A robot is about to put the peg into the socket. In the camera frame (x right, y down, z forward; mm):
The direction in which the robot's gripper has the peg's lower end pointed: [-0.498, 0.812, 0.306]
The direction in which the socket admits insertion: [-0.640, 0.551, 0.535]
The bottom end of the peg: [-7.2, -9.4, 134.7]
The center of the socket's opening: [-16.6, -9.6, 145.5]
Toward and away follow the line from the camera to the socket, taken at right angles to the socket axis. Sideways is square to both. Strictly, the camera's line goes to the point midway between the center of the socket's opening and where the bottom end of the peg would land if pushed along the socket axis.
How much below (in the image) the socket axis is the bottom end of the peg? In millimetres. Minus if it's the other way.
5.6
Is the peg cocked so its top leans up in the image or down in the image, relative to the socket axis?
Up
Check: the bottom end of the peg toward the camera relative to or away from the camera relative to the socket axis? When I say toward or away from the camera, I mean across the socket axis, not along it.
Toward
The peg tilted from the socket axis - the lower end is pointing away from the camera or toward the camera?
Toward
